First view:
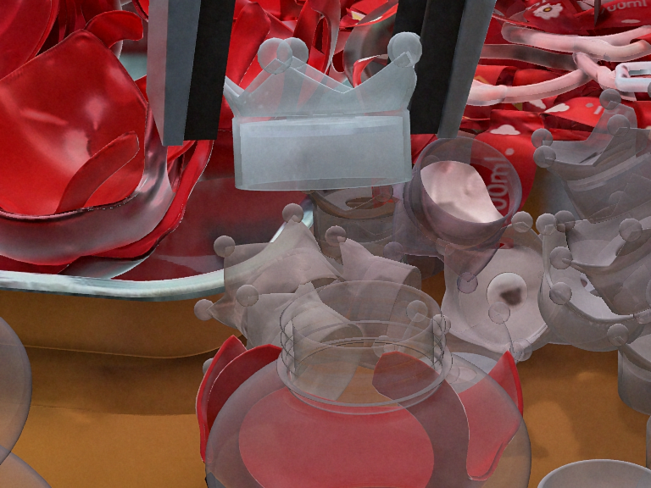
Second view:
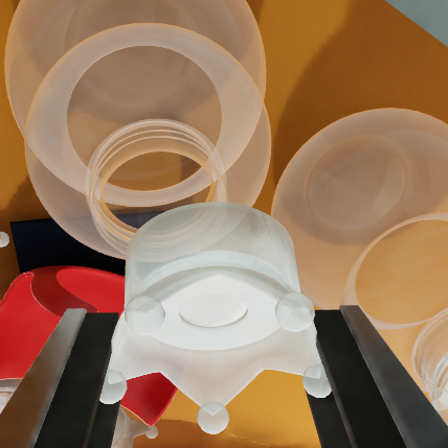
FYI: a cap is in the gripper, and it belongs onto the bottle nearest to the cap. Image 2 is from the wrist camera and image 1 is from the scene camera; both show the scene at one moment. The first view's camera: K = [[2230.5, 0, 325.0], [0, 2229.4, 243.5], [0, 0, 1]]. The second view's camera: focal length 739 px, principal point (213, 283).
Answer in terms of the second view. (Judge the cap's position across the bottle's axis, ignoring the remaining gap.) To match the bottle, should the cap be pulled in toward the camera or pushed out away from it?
Pushed out

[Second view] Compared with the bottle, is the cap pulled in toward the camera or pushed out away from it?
Pulled in

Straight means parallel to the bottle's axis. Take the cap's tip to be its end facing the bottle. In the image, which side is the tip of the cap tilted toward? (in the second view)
Right

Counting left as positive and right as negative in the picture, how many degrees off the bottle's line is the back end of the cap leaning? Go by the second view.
8°

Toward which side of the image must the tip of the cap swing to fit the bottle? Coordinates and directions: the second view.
Left

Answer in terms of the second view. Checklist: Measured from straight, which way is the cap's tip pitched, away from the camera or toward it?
The tip is pitched 18° toward the camera.

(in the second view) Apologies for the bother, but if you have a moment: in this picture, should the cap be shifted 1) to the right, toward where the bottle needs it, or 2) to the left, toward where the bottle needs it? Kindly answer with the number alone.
2

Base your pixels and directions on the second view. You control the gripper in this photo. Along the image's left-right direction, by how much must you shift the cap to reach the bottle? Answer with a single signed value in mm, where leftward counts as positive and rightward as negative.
+9.3 mm
